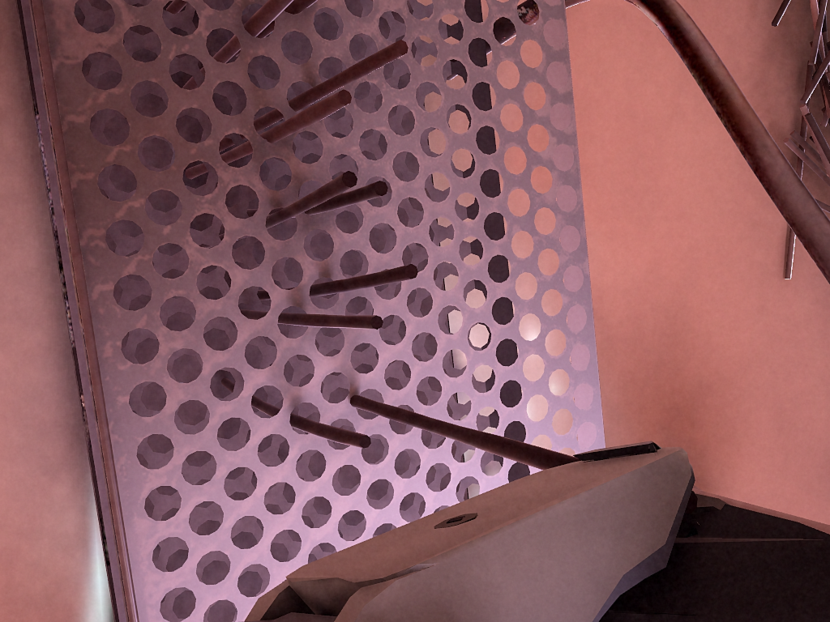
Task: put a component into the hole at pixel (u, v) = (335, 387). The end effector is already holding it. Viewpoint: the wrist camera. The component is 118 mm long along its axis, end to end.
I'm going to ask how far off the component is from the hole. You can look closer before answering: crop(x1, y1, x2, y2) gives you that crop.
crop(270, 310, 420, 460)
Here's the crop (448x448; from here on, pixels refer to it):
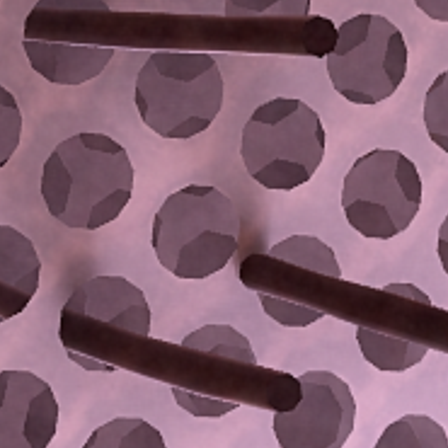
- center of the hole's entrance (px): (195, 232)
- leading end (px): (256, 271)
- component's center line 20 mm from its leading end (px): (338, 297)
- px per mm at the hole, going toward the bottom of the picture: 12.0
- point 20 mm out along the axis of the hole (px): (301, 261)
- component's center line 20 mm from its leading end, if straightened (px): (366, 304)
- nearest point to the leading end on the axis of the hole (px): (197, 232)
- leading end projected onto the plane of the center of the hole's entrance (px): (255, 271)
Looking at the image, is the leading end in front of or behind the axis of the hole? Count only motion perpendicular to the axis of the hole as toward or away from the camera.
behind
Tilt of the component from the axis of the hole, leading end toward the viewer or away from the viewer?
away
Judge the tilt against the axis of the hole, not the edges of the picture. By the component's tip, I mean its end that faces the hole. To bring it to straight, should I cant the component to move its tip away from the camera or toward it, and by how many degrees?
Tip toward the camera, 7°
